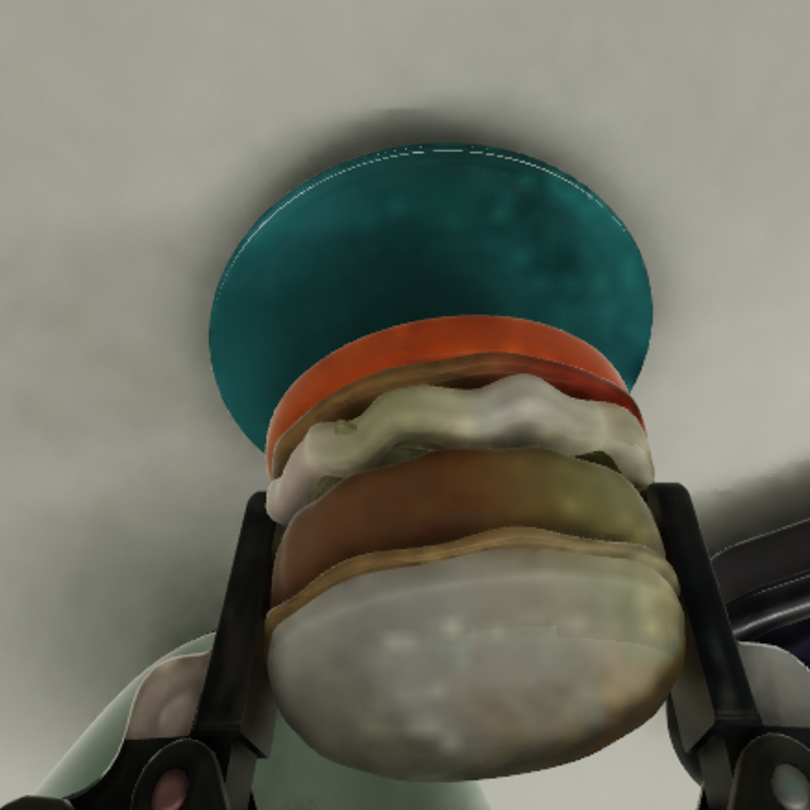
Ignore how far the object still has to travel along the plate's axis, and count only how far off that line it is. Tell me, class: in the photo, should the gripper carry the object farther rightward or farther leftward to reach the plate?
It should carry it farther leftward.
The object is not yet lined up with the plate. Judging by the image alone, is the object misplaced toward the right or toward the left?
Toward the right
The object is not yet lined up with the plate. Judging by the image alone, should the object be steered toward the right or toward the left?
Toward the left
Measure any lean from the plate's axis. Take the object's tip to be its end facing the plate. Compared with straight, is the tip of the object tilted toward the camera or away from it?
The tip is tilted 14° toward the camera.
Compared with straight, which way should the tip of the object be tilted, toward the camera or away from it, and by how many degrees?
Away from the camera, 14°
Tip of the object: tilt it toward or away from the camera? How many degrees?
Away, 14°
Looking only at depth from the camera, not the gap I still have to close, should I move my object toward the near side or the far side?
Toward the near side.
